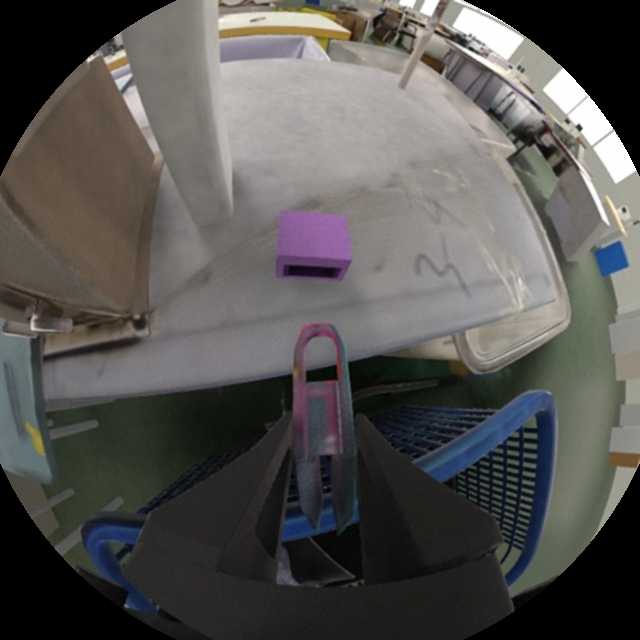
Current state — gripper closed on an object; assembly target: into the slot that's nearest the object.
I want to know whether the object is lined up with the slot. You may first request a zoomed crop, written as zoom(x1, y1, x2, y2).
zoom(140, 140, 500, 500)
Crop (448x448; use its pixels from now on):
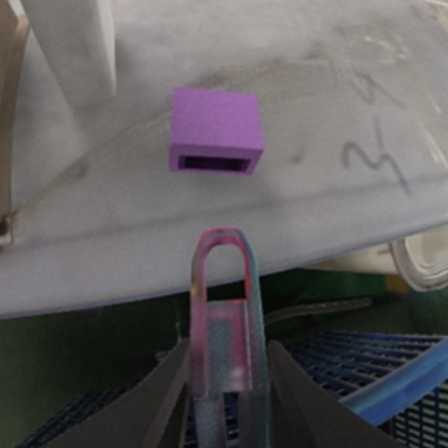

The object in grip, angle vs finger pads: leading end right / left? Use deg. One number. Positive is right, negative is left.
-4

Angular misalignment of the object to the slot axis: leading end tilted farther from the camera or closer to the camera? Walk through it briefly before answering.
If it were straight, the object would be seen about 68° from end-on
It's seen about 61° from end-on
Its back end leans 68 - 61 = 7° closer to the camera, so its leading end points farther from the camera
Answer: Farther

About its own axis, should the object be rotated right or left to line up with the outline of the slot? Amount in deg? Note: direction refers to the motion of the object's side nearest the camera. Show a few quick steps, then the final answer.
Across its leading end, its midline runs from (204, 233) to (241, 229)
Matched to the slot, that would run from (203, 230) to (241, 232)
So it's rolled about 18° left
Answer: 18° right

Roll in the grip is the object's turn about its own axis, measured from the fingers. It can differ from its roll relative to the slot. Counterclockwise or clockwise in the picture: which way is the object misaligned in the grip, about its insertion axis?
counterclockwise

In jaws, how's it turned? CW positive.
-7°

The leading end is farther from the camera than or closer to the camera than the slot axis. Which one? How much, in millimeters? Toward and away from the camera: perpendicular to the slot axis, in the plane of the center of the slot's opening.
0.3 mm farther
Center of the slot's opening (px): (214, 163)
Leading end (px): (222, 231)
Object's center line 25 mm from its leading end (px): (225, 286)
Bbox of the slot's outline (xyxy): [183, 156, 245, 170]
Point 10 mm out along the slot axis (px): (215, 181)
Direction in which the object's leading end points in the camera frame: [-0.04, -0.86, 0.51]
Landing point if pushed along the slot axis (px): (218, 163)
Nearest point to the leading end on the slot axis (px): (217, 231)
